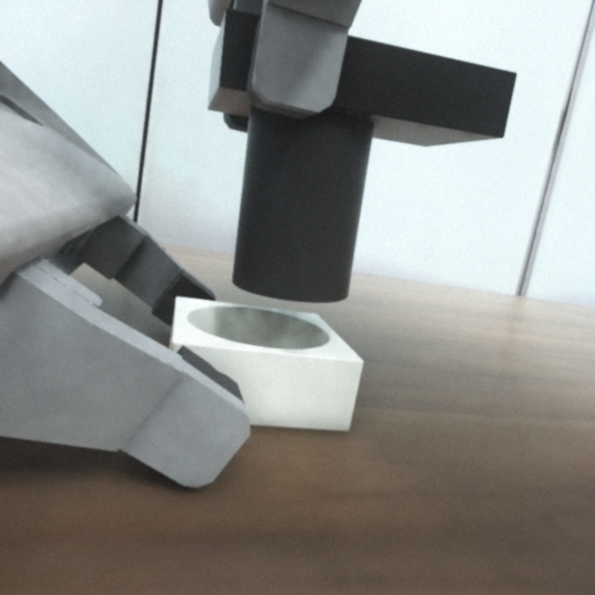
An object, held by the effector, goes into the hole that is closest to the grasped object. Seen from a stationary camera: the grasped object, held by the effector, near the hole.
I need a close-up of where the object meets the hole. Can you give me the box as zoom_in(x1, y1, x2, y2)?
zoom_in(90, 10, 450, 370)
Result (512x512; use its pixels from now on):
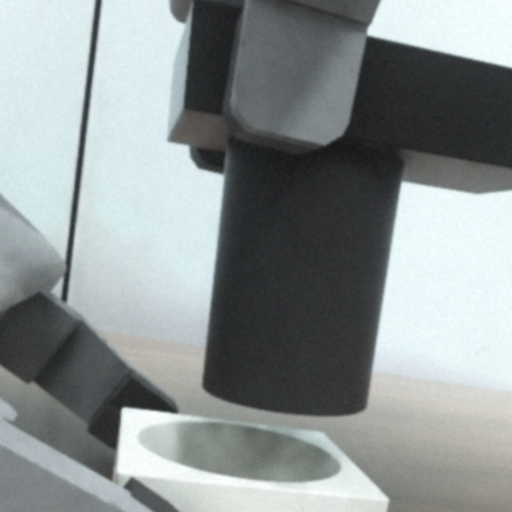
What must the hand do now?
Tilt the object's back end 3 deg right, pivoting on its lower end. Move the object 0.7 cm left and 1.3 cm toward the camera. Then push it straight in.
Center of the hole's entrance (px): (240, 448)
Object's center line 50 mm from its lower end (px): (315, 156)
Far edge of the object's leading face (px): (285, 382)
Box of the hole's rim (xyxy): [136, 420, 341, 482]
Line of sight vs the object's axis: 79 deg
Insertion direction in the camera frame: [-0.17, 0.97, 0.19]
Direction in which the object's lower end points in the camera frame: [-0.13, 0.97, 0.20]
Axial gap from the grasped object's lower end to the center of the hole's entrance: 1.0 cm
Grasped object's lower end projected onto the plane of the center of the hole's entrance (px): (277, 438)
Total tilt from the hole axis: 3 deg
